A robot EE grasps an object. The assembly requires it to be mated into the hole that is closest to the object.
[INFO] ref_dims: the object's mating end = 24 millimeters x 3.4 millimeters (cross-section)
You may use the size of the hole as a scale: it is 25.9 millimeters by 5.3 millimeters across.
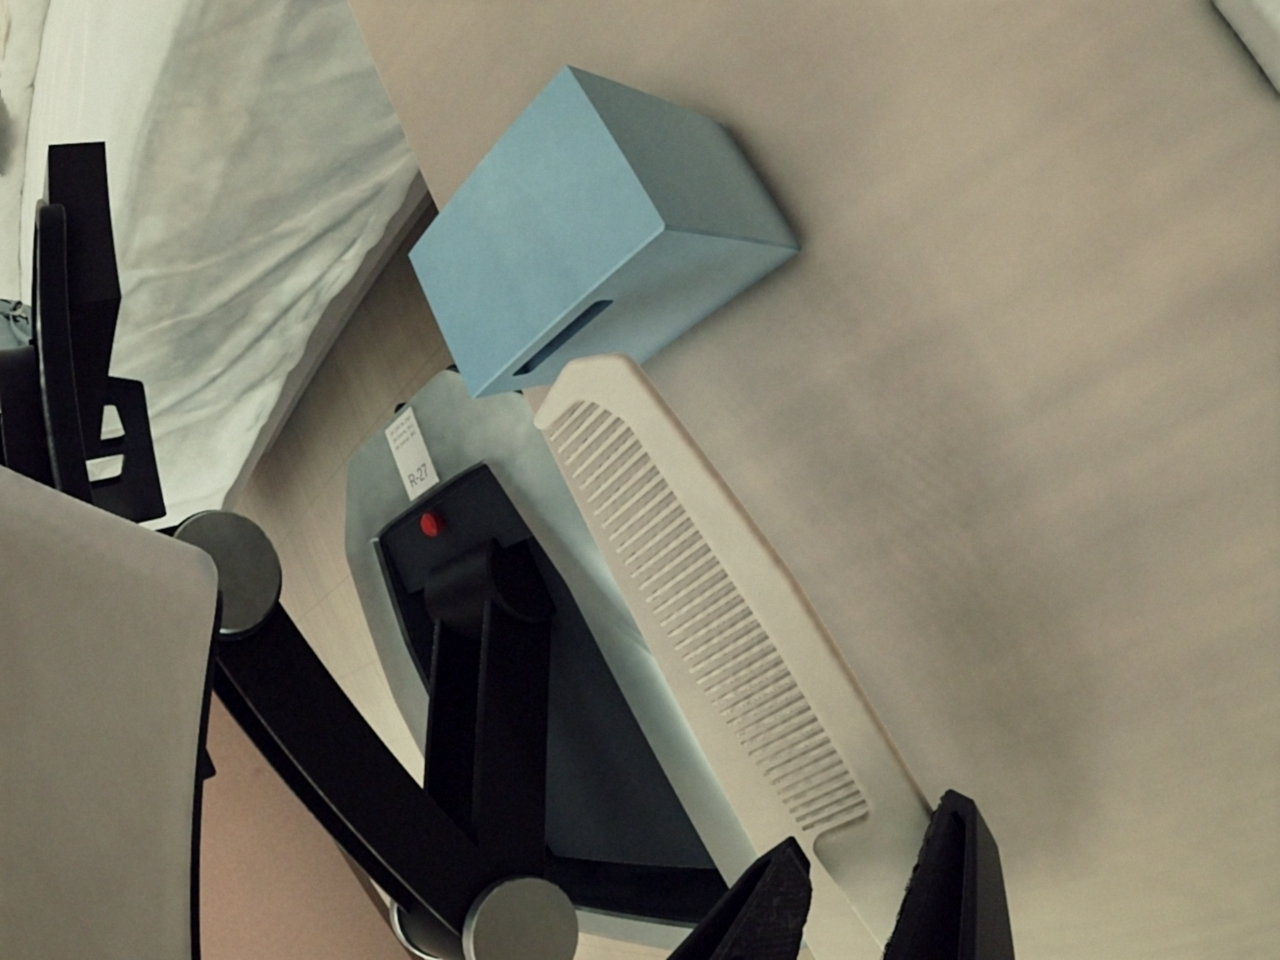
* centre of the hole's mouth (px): [560, 339]
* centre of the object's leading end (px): [569, 363]
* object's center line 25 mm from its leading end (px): [645, 487]
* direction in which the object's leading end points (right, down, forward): [-0.53, -0.85, 0.01]
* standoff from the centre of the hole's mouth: 5.8 mm
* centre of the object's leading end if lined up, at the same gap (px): [573, 367]
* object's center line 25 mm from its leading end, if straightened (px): [634, 493]
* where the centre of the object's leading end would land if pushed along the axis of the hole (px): [554, 335]

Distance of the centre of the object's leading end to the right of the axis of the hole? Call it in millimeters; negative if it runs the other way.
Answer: -0.5

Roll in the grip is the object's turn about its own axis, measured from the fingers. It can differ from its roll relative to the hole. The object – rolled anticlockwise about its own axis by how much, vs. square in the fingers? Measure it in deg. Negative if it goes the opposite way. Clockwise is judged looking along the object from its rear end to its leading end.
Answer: 1

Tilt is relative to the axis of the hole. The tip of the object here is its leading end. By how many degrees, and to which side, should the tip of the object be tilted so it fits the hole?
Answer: 5° to the right

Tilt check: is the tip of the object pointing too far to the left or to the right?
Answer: left

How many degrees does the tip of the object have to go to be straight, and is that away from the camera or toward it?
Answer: 3°, away from the camera

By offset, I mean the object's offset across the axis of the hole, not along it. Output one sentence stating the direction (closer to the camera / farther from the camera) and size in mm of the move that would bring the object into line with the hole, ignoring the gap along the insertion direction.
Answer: Move it 3.7 mm farther from the camera.

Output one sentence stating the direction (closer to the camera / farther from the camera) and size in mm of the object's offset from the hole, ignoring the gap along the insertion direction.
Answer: The object is 3.7 mm closer to the camera.

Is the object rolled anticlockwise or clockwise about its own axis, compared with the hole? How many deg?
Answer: 9 degrees clockwise

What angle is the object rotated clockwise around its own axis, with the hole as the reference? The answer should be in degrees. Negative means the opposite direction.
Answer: 9
